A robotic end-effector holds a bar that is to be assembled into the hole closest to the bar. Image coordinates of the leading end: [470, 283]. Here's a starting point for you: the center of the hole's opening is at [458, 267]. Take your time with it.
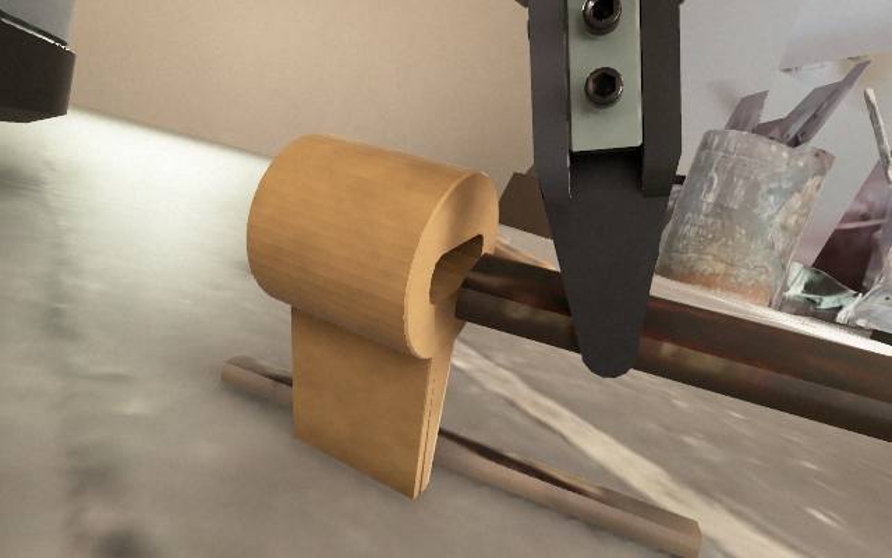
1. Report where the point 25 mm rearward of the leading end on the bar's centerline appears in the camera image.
[601, 318]

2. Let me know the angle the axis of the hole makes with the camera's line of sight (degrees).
69

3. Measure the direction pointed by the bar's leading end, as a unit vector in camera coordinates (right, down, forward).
[-0.94, -0.25, 0.22]

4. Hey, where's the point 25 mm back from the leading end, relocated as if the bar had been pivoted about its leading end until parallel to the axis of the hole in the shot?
[598, 326]

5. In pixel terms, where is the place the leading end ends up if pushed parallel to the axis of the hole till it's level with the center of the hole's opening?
[458, 279]

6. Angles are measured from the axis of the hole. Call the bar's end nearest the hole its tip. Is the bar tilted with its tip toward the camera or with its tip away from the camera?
It's tilted 10° with its tip toward the camera.

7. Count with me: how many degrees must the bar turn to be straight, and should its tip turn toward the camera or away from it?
10 degrees, away from the camera.

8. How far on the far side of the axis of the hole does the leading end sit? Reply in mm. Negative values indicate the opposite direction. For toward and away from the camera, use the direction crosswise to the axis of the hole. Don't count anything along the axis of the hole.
2

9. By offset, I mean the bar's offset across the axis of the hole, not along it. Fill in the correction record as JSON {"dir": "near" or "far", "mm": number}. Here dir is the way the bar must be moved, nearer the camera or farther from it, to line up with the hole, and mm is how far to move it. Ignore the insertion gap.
{"dir": "near", "mm": 2}

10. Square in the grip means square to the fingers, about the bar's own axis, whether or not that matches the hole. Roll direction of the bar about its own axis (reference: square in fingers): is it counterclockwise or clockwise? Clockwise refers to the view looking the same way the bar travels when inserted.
counterclockwise

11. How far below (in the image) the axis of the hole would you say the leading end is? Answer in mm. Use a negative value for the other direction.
2

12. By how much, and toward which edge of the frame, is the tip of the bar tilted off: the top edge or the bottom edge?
3° toward the bottom edge

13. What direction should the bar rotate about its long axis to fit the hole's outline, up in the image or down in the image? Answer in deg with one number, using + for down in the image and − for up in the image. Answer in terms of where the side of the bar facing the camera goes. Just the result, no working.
-1
